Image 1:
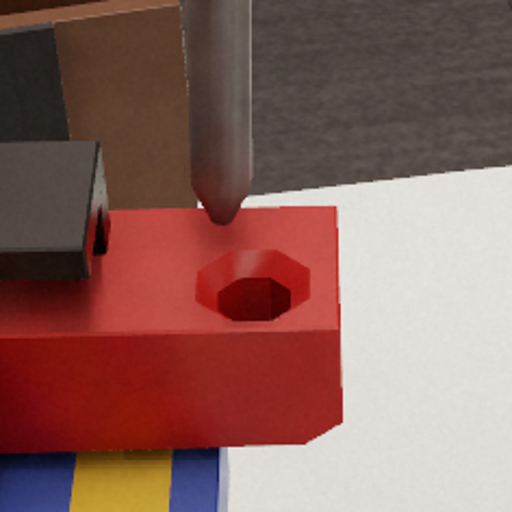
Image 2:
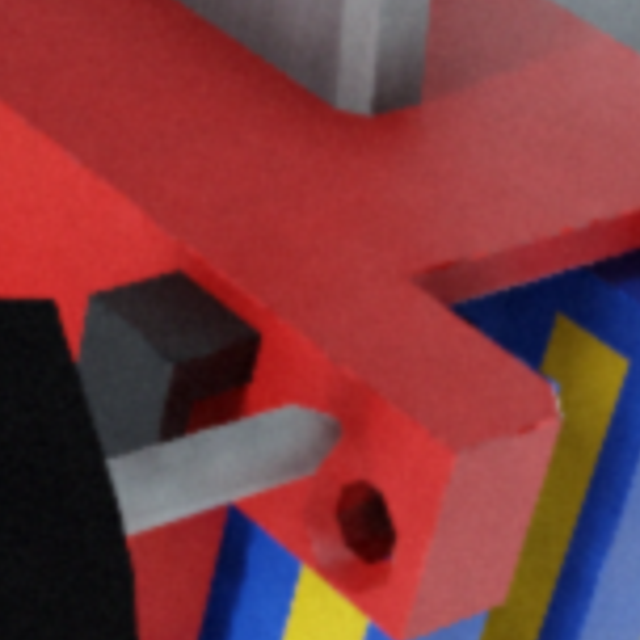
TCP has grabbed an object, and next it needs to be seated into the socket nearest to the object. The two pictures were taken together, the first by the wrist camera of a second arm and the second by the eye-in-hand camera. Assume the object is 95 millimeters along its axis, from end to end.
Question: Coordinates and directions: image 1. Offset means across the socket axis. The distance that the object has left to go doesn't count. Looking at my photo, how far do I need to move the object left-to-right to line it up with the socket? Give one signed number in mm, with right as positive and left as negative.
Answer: +2.6 mm

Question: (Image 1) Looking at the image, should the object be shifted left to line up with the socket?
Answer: No

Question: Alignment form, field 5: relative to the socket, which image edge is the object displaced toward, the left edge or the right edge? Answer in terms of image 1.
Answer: Left edge

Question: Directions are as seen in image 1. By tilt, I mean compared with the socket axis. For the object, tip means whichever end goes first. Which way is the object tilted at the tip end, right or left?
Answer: Left

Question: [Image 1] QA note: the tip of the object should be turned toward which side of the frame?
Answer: Right

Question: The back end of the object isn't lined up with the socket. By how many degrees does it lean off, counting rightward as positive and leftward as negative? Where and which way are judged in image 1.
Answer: +3°

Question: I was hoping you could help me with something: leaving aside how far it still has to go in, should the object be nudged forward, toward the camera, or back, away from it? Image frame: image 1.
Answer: forward

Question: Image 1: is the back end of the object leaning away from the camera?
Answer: yes

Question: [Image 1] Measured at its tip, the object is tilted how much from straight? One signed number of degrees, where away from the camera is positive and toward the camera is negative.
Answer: -3°

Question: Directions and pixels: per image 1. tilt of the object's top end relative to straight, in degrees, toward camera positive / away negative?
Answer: -3°
